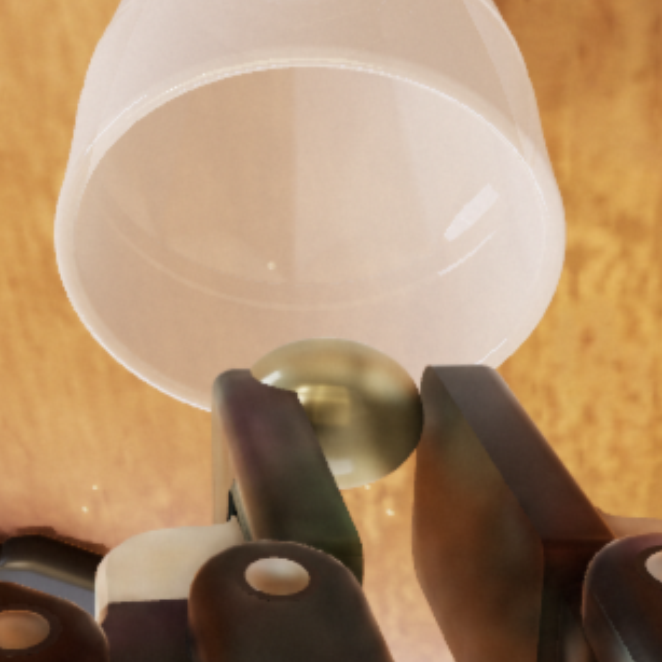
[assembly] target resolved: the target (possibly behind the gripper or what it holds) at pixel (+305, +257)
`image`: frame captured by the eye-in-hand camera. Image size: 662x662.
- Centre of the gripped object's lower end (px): [328, 385]
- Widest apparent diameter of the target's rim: 472 px
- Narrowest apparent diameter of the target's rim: 346 px
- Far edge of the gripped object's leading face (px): [329, 440]
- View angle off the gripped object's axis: 50 degrees
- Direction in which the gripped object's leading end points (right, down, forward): [0.13, -0.66, 0.74]
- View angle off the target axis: 42 degrees
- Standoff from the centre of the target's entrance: 17.0 mm
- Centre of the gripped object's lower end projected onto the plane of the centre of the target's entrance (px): [325, 261]
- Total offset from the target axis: 2.0 mm
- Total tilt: 4 degrees
